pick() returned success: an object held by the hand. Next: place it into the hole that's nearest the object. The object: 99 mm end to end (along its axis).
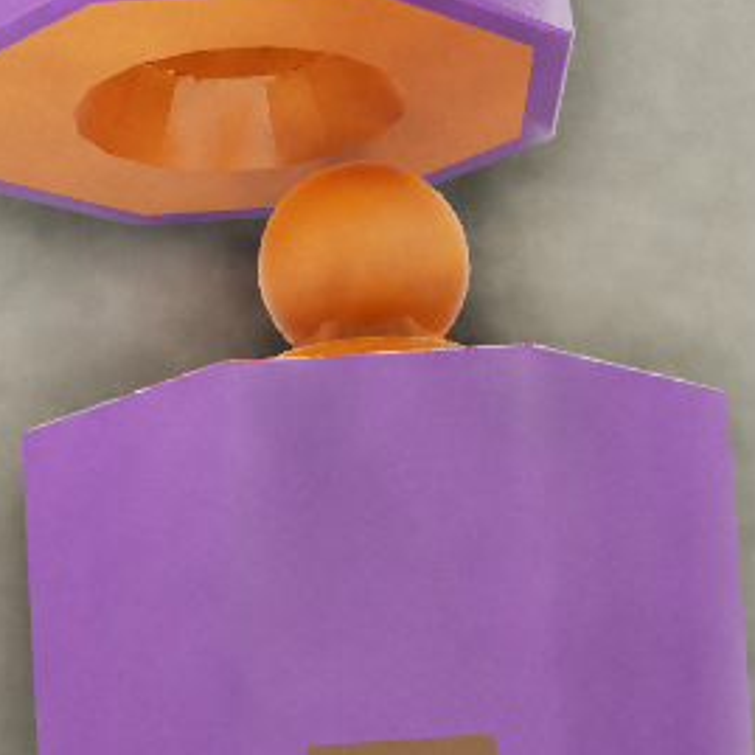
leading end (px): [357, 168]
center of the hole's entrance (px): [241, 110]
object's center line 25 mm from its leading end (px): [387, 641]
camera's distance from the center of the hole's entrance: 13.2 cm
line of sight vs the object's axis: 70 degrees
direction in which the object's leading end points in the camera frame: [-0.06, -0.94, 0.33]
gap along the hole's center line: 2.9 mm
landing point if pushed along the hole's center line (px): [353, 117]
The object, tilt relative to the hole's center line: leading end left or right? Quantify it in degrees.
right, 1 degree
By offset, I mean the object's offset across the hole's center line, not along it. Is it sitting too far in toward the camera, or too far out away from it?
Too far out away from it
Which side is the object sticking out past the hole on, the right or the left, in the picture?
right
